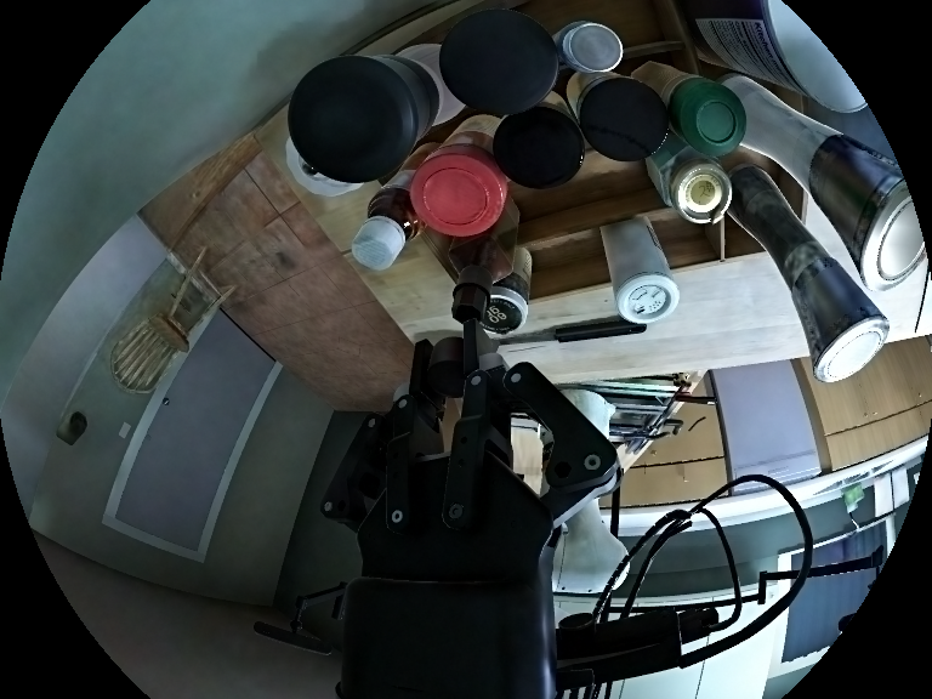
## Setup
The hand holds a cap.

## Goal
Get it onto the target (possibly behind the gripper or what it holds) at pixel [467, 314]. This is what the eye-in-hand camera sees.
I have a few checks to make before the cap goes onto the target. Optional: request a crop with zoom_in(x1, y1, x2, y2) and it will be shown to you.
zoom_in(380, 250, 560, 430)
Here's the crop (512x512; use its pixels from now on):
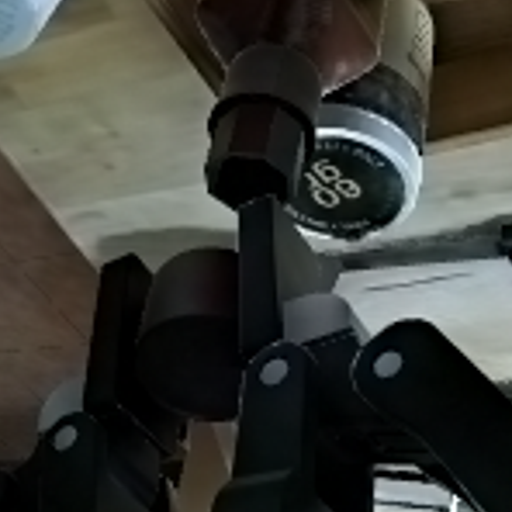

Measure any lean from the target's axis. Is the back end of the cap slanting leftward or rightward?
It slants rightward.

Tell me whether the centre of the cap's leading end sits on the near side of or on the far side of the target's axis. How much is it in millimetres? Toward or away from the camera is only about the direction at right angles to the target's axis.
near side, 6 mm

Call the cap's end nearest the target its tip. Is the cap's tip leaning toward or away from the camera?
It's leaning away from the camera.

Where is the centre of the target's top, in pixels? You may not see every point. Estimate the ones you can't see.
(250, 184)

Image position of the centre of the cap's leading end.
(216, 300)

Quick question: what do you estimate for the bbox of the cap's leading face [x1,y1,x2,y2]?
[149, 246, 283, 349]

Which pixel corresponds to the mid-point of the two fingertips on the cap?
(211, 259)

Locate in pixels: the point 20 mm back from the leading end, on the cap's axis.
(206, 373)

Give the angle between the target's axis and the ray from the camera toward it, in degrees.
48.8°

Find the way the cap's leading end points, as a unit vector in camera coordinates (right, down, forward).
[0.07, -0.63, 0.78]

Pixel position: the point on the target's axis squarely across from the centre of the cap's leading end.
(216, 319)

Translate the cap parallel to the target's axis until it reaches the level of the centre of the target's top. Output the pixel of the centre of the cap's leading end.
(250, 164)
